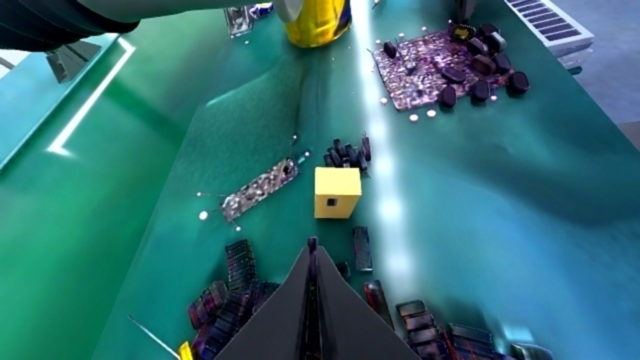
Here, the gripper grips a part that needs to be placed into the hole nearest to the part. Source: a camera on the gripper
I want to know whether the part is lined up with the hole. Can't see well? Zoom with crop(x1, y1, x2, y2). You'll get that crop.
crop(220, 170, 390, 340)
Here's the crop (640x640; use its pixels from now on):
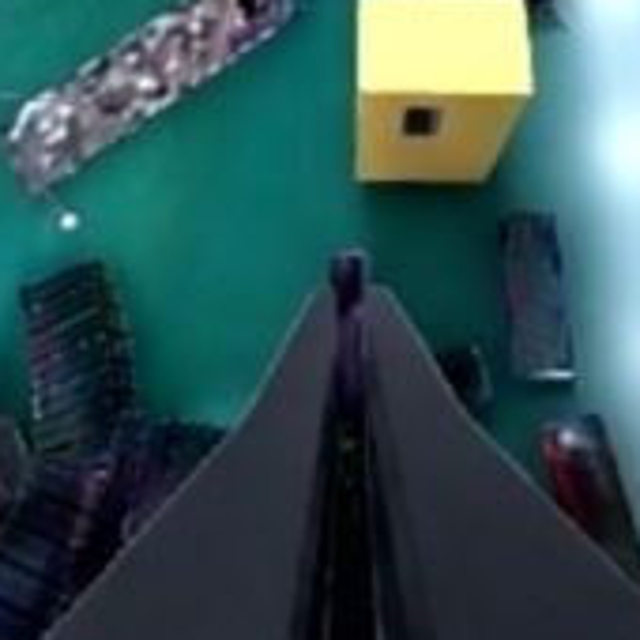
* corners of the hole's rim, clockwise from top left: (406, 107), (444, 108), (436, 135), (401, 134)
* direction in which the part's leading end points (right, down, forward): [-0.02, -0.93, 0.37]
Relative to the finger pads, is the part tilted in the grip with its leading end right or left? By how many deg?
0.0°
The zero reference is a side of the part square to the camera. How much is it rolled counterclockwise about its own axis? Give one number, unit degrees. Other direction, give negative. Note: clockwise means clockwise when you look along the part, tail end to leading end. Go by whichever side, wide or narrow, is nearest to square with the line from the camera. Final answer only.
0.9
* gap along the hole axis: 20 mm
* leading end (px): (349, 252)
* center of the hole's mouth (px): (421, 121)
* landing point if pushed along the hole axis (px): (351, 119)
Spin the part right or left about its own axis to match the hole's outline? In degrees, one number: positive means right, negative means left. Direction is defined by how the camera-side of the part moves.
1.0
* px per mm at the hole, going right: 6.4
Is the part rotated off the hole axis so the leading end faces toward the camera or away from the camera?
toward
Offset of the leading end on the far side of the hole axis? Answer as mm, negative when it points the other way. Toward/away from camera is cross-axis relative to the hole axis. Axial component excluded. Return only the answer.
-1
